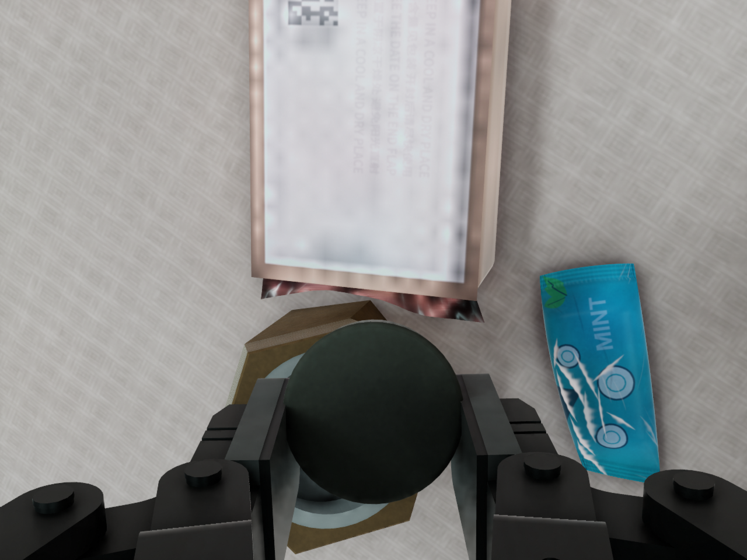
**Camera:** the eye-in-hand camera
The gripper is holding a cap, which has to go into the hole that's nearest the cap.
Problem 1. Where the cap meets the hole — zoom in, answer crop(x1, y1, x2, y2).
crop(70, 100, 510, 540)
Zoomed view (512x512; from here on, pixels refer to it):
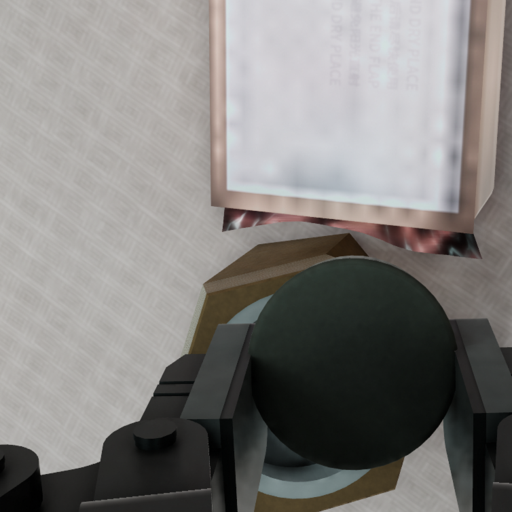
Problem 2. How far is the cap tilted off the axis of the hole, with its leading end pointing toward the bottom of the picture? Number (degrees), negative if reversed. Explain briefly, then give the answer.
Leading end at (354, 346)
20 mm back along its center line: (353, 362)
If it were straight, that would be at (379, 367)
The difference has a component of 5.8 px toward the top of the picture
At about 6.78 px/mm, that's 5.8 / 6.78 = 0.9 mm
Its rear end leans asin(0.9 / 20) = 3° that way, so its leading end points toward the bottom of the picture
Answer: 3
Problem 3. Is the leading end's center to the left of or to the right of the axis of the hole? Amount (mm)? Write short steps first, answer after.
Leading end at (354, 346), hole at (303, 394)
Gap along the axis ≈ 33.6 mm
Pushed straight in, it lands at (322, 321)
Its miss has a component of 19.8 px to the right
Scale that way ≈ 4.92 px/mm
Offset = 19.8 / 4.92 = 4.0 mm
Answer: Right, 4.0 mm
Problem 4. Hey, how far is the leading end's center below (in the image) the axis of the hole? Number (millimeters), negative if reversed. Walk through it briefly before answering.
Leading end at (354, 346), hole at (303, 394)
Gap along the axis ≈ 33.6 mm
Pushed straight in, it lands at (322, 321)
Its miss has a component of 72.0 px toward the top of the picture
Scale that way ≈ 4.95 px/mm
Offset = 72.0 / 4.95 = 14.5 mm
Answer: -14.5
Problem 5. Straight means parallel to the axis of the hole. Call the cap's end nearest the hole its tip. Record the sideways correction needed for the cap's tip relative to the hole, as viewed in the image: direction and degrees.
Left, 11°
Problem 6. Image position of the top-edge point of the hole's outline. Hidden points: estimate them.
(303, 306)
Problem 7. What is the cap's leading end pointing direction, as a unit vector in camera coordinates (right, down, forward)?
[0.01, 0.03, 1.00]
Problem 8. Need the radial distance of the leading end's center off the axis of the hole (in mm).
15.1 mm
